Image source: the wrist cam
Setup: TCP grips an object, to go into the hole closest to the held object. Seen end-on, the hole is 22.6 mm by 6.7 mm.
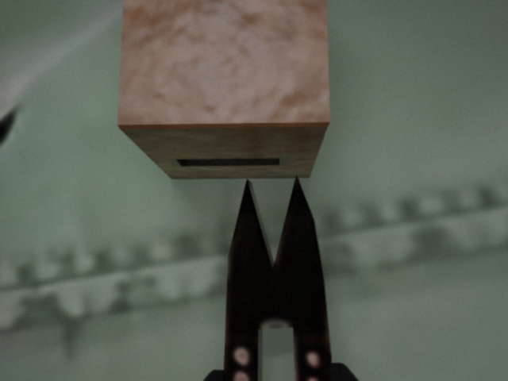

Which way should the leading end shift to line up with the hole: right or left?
Left
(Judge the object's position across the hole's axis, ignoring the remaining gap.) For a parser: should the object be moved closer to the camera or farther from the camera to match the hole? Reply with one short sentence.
It should be moved closer to the camera.
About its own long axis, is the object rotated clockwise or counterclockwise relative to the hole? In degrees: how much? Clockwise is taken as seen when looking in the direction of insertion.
Counterclockwise, 8°
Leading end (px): (273, 178)
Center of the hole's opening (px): (228, 162)
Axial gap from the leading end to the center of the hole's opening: 3.1 mm
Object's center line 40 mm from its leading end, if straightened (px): (275, 361)
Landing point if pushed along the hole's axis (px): (273, 164)
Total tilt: 2°
